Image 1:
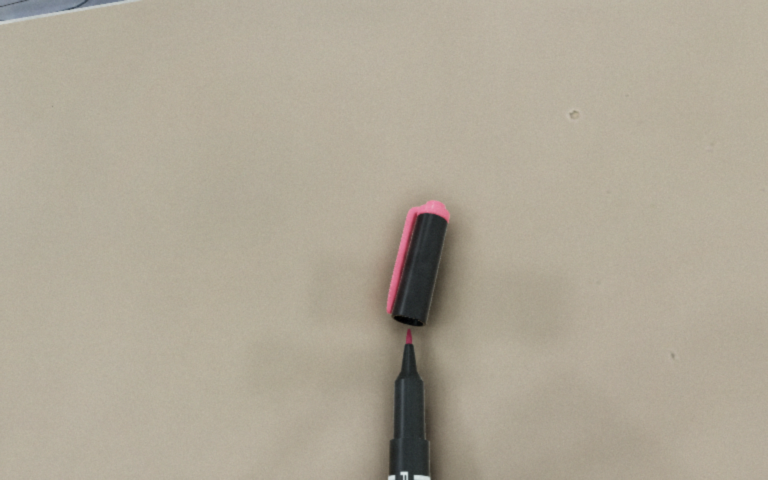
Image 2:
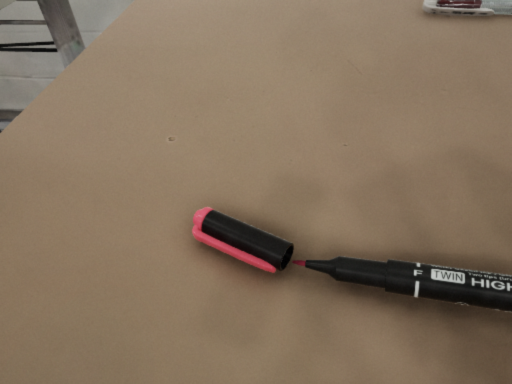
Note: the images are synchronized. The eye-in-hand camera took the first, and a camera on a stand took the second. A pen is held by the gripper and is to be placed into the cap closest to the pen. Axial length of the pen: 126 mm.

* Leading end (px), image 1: (409,328)
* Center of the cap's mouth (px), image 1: (408,321)
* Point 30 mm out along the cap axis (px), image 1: (383,427)
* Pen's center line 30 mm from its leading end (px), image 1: (409,436)
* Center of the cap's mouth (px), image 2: (287,257)
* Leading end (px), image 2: (292,261)
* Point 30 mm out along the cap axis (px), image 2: (371,295)
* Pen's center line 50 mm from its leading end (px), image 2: (452,284)
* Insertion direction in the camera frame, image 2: [-0.85, -0.33, 0.41]
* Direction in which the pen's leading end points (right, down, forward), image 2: [-0.93, -0.08, 0.36]
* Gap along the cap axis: 2 mm
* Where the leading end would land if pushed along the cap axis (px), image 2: (287,259)
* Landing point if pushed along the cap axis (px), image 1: (410,323)
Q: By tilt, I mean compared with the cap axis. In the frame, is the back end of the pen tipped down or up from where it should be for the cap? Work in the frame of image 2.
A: up
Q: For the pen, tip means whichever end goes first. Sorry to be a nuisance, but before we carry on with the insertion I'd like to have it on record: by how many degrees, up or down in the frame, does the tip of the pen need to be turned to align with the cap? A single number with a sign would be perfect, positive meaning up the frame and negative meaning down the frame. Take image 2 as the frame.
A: +15.7°
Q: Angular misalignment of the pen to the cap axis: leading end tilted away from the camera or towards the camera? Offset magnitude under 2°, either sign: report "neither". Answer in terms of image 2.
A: neither
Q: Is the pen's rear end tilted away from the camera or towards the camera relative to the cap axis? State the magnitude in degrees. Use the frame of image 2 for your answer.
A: 0.0°
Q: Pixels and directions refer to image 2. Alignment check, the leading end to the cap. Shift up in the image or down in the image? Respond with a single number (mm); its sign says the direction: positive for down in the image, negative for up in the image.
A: -1
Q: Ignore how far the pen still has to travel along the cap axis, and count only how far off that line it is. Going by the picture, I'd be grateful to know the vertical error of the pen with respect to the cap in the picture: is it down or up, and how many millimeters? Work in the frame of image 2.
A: Down, 1 mm
